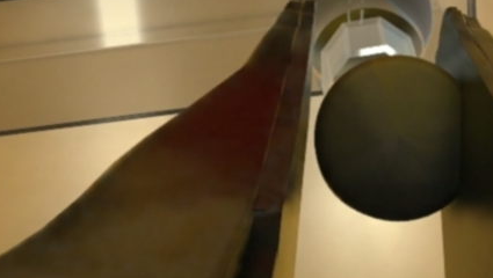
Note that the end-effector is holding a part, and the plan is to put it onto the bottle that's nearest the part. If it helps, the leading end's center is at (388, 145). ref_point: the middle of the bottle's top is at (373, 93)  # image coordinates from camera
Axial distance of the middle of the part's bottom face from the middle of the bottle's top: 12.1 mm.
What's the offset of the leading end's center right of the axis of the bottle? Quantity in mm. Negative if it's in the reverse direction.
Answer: 1.1
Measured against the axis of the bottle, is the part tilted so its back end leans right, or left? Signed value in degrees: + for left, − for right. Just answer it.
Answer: -6
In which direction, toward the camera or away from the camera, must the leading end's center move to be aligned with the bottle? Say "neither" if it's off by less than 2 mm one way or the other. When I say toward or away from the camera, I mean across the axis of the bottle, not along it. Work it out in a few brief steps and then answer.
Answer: Leading end at (388, 145), bottle at (373, 93)
Gap along the axis ≈ 12.1 mm
Pushed straight on, it lands at (382, 114)
Its miss has a component of 22.4 px away from the camera
Scale that way ≈ 4.36 px/mm
Offset = 22.4 / 4.36 = 5.1 mm
Answer: toward
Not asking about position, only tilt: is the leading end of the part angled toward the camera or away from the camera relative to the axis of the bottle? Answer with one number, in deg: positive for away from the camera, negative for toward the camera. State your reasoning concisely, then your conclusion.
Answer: Leading end at (388, 145)
10 mm back along its center line: (393, 140)
If it were straight, that would be at (393, 175)
The difference has a component of 28.0 px toward the camera
At about 4.84 px/mm, that's 28.0 / 4.84 = 5.8 mm
Its back end leans asin(5.8 / 10) = 35° that way, so its leading end points away from the camera
Answer: 35
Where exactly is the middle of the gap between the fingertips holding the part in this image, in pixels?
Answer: (398, 1)
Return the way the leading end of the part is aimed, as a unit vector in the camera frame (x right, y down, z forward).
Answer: [-0.11, 0.14, 0.98]
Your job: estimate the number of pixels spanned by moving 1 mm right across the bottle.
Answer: 5.0
